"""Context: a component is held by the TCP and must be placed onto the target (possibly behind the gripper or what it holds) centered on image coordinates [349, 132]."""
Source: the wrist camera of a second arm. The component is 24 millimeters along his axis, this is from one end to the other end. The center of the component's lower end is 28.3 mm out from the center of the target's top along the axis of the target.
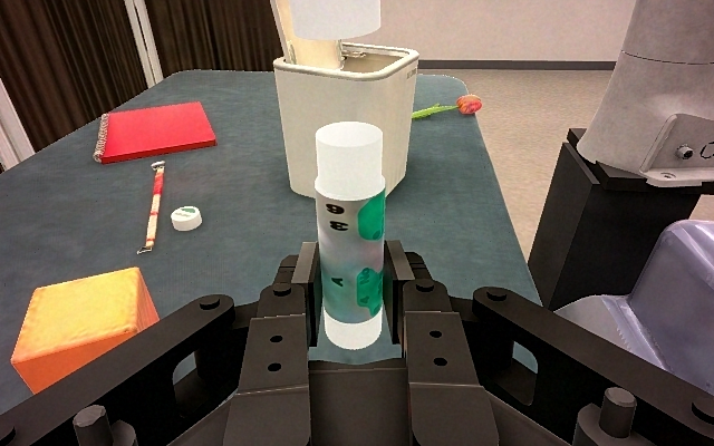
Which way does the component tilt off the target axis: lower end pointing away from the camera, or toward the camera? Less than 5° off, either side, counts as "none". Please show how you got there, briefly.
If it were straight, the component would be seen about 81° from end-on
It's seen about 78° from end-on
Its tail end leans 81 - 78 = 3° toward the camera, so its lower end points away from the camera
Answer: none
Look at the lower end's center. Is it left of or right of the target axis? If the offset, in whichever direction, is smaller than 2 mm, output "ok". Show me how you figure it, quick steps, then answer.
Lower end at (337, 28), target at (349, 132)
Gap along the axis ≈ 28.3 mm
Pushed straight on, it lands at (340, 129)
Its miss has a component of 8.9 px left
Scale that way ≈ 3.29 px/mm
Offset = 8.9 / 3.29 = 2.7 mm
Answer: Left
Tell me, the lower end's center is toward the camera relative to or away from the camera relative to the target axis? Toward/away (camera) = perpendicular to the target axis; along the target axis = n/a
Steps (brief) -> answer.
Lower end at (337, 28), target at (349, 132)
Gap along the axis ≈ 28.3 mm
Pushed straight on, it lands at (340, 129)
Its miss has a component of 3.9 px away from the camera
Scale that way ≈ 1.25 px/mm
Offset = 3.9 / 1.25 = 3.1 mm
Answer: Away
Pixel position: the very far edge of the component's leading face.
(337, 19)
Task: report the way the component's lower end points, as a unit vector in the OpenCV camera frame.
[0.07, 0.79, 0.61]
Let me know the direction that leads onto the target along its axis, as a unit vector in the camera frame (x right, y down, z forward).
[0.00, 0.83, 0.56]
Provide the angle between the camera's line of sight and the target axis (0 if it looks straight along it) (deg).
68°
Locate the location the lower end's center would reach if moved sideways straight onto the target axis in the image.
(347, 30)
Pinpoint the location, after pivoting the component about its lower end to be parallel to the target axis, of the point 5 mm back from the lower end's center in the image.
(336, 8)
